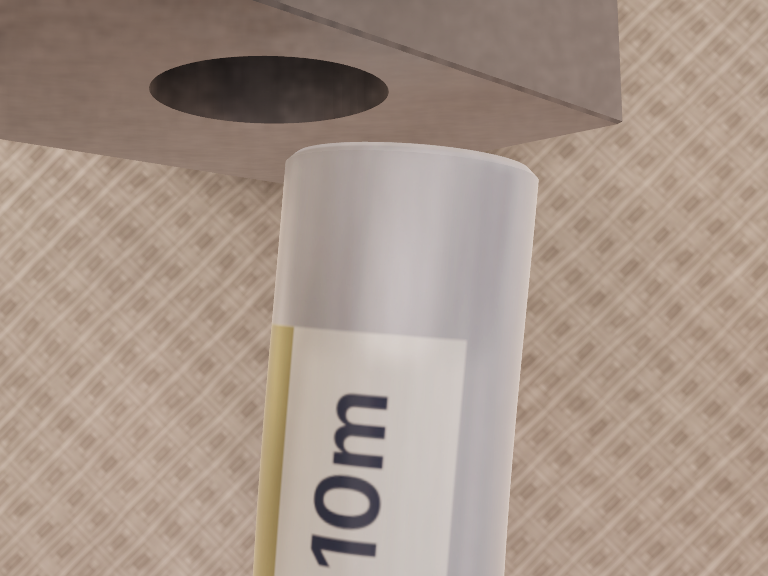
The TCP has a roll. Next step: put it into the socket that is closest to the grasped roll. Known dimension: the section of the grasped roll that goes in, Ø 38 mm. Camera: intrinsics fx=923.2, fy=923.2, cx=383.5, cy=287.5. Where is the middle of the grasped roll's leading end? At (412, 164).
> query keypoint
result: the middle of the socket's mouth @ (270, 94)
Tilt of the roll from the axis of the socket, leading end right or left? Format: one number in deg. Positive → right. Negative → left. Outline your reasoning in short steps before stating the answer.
Leading end at (412, 164)
50 mm back along its center line: (386, 498)
If it were straight, that would be at (421, 502)
The difference has a component of 33.3 px left
At about 6.78 px/mm, that's 33.3 / 6.78 = 4.9 mm
Its rear end leans asin(4.9 / 50) = 6° that way, so its leading end points right
So: 6

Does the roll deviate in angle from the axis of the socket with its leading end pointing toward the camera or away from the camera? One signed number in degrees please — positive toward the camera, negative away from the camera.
3

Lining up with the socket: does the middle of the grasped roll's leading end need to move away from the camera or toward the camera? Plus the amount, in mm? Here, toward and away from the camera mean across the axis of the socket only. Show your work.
Leading end at (412, 164), socket at (270, 94)
Gap along the axis ≈ 15.1 mm
Pushed straight in, it lands at (409, 65)
Its miss has a component of 26.8 px toward the camera
Scale that way ≈ 1.87 px/mm
Offset = 26.8 / 1.87 = 14.3 mm
So: away, 14.3 mm

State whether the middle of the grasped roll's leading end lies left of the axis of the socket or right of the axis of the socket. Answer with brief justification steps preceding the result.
Leading end at (412, 164), socket at (270, 94)
Gap along the axis ≈ 15.1 mm
Pushed straight in, it lands at (409, 65)
Its miss has a component of 139.3 px right
Scale that way ≈ 6.32 px/mm
Offset = 139.3 / 6.32 = 22.0 mm
So: right
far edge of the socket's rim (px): (278, 123)
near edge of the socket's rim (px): (260, 55)
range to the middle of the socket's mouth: 15.7 cm
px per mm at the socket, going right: 6.1
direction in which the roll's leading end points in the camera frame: [0.08, -1.00, 0.03]
